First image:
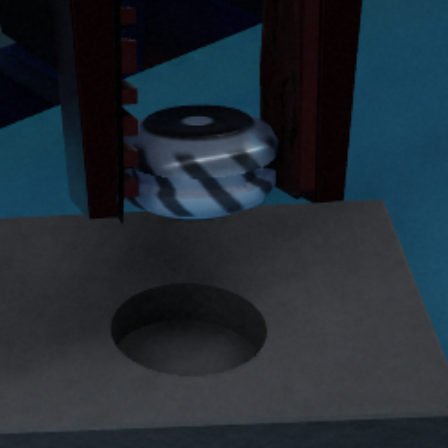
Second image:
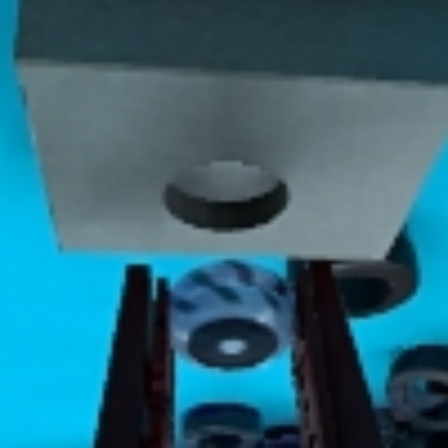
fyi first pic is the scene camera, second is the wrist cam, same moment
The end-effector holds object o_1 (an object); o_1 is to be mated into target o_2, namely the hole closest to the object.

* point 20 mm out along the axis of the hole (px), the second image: (229, 294)
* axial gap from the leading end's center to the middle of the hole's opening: 20.6 mm
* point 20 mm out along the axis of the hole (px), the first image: (196, 215)

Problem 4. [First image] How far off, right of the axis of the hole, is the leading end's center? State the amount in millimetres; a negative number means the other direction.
-0.5
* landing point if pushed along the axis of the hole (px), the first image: (185, 318)
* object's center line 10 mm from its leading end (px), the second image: (232, 337)

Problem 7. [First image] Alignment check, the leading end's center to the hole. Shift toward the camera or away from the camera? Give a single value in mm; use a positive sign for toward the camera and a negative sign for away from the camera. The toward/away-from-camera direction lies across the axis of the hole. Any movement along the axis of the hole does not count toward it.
2.5

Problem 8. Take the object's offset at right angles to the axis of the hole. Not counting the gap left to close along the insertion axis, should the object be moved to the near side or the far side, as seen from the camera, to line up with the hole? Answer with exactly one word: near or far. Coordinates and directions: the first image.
near
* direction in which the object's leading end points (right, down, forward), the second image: [-0.08, -0.82, 0.56]

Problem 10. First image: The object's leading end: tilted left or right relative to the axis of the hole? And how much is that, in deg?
right, 2.0 degrees
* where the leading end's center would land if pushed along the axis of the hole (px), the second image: (227, 192)
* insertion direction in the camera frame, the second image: [-0.06, -0.92, 0.38]

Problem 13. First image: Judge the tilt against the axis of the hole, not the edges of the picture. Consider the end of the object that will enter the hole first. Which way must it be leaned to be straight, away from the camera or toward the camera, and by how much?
Away from the camera, 11.7°
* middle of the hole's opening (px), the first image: (188, 328)
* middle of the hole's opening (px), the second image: (226, 199)
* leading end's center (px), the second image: (230, 290)
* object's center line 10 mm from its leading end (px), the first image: (197, 134)
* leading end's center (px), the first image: (194, 202)
